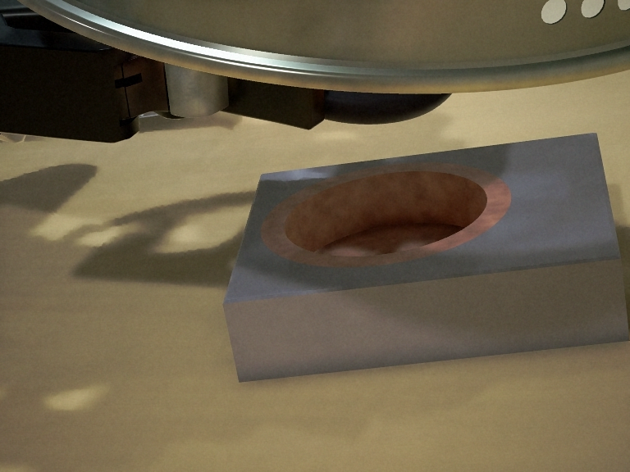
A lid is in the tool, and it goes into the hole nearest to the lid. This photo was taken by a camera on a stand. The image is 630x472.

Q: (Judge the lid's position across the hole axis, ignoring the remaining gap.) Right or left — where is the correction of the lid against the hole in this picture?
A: Right
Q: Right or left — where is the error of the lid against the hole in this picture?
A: Left
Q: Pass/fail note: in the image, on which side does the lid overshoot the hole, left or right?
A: Left
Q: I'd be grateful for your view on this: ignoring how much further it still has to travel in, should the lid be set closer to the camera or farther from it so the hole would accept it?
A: closer
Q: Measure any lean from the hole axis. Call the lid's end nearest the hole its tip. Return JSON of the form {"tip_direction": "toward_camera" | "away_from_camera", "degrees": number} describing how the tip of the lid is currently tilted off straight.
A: {"tip_direction": "away_from_camera", "degrees": 8}
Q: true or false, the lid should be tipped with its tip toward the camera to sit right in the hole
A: true
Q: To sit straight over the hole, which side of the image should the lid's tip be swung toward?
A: Right
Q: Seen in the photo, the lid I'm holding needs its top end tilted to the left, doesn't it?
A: Yes
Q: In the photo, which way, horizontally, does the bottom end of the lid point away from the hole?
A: Left
